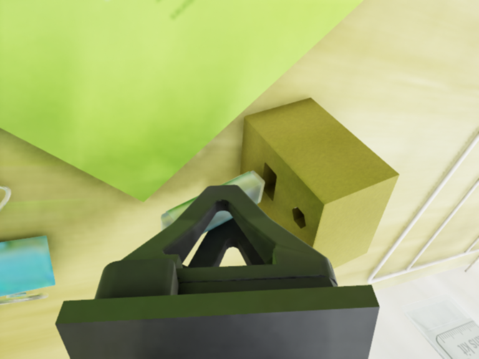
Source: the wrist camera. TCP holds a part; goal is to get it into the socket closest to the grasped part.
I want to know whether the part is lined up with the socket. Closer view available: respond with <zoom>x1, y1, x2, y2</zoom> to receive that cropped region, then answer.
<zoom>210, 150, 310, 250</zoom>
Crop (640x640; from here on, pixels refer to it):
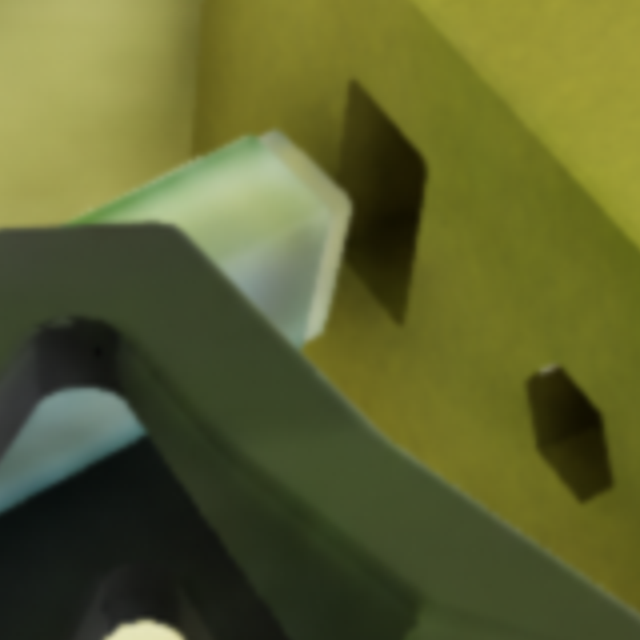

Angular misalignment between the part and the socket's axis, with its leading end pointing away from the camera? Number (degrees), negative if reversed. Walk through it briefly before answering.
If it were straight, the part would be seen about 66° from end-on
It's seen about 59° from end-on
Its back end leans 66 - 59 = 7° closer to the camera, so its leading end points farther from the camera
Final answer: 7

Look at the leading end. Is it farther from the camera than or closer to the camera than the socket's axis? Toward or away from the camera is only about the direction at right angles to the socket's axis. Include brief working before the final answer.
Leading end at [305, 229], socket at [376, 204]
Gap along the axis ≈ 2.1 mm
Pushed straight in, it lands at [329, 220]
Its miss has a component of 50.0 px farther from the camera
Scale that way ≈ 5.89 px/mm
Offset = 50.0 / 5.89 = 8.5 mm
Final answer: Farther

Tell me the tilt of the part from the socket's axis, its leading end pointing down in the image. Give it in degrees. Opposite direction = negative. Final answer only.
-6

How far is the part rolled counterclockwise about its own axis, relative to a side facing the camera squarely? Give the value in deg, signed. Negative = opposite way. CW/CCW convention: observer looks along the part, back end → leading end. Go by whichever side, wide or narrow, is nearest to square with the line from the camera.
33

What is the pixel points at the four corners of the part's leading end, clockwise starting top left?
[281, 120], [360, 197], [329, 334], [255, 258]

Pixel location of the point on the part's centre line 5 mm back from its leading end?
[253, 255]

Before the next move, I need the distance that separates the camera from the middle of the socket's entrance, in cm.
20.1 cm

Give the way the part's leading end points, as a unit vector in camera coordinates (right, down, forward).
[0.79, -0.38, 0.49]
